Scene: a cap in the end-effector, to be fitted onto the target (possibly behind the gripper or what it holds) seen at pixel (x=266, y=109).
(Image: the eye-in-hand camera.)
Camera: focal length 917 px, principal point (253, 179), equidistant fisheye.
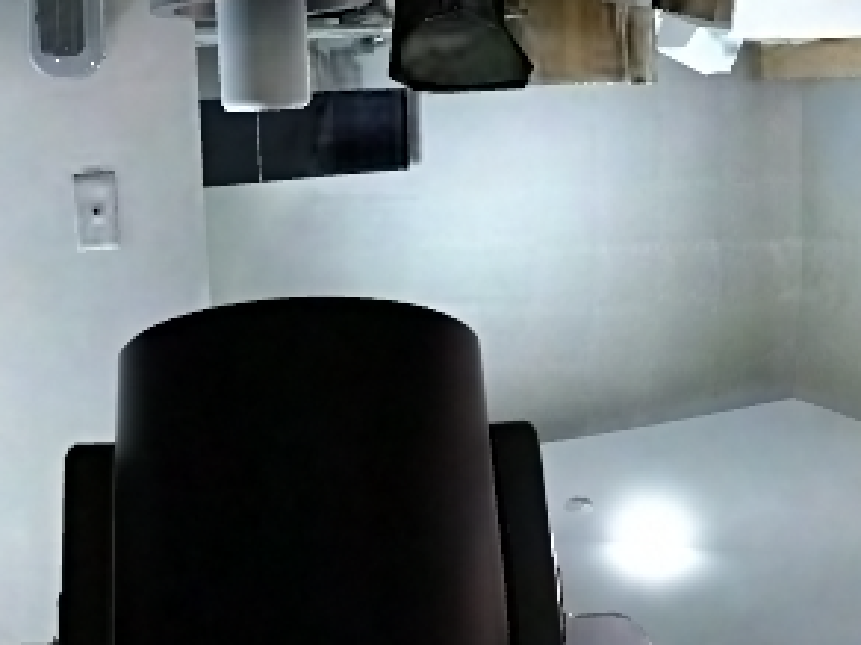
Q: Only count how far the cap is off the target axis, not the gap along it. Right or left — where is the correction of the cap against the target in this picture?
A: Left
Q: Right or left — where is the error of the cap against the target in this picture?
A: Right
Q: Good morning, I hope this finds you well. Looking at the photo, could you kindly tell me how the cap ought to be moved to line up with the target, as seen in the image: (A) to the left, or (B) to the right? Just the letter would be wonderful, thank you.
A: A
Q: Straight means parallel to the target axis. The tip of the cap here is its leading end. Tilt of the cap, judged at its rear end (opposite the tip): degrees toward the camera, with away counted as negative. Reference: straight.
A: 34°
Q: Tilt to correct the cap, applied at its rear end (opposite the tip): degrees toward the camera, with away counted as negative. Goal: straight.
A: -34°
